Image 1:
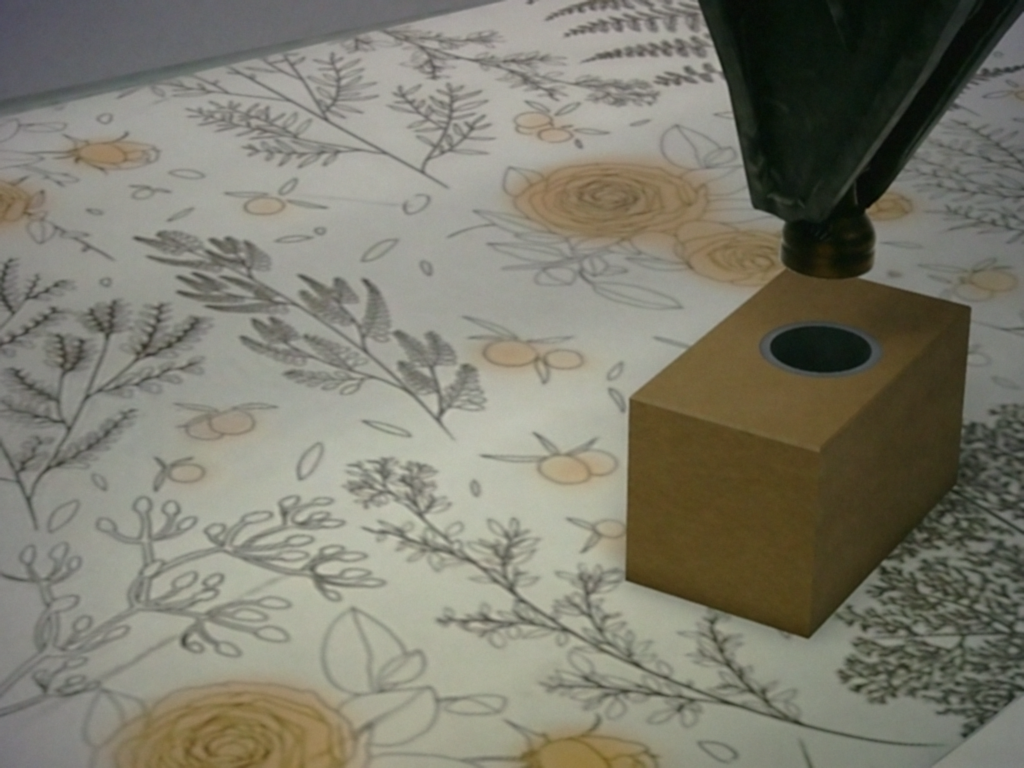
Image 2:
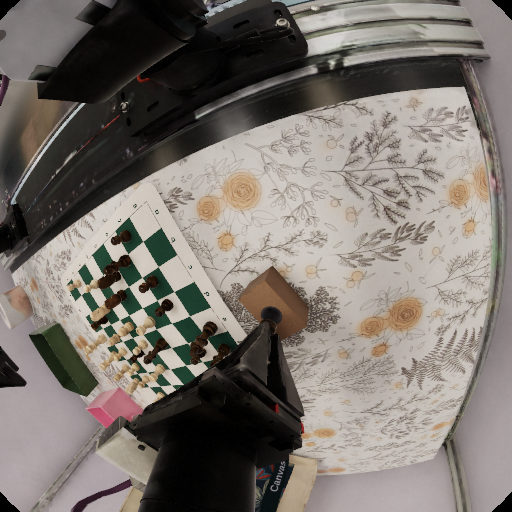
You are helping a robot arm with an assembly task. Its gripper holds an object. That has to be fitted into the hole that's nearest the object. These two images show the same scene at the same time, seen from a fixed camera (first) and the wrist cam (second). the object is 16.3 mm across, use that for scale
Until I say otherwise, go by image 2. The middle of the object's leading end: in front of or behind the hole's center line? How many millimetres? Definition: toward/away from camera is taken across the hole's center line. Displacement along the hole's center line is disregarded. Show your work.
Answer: Image 2: leading end at (267, 325), hole at (271, 315)
Image 1: leading end at (826, 261), hole at (820, 348)
Let g be the gap along the axis, d the offset away from image 2's camera, and s the offset to the right in image 2
s ≈ 0.0 mm
In image 2 it looks 9.8 mm out along the axis: 0.58 g + 0.82 d = 9.8
In image 1 it looks 14.8 mm out along the axis: 0.89 g + 0.06 d + 0.45 s = 14.8
Solving: g = 16.6 mm, d = 0.2 mm
Answer: Behind, 0.2 mm
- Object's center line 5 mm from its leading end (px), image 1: (829, 234)
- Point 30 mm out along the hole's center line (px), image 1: (829, 190)
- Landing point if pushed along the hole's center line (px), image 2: (271, 315)
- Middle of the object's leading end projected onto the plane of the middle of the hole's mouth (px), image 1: (821, 348)
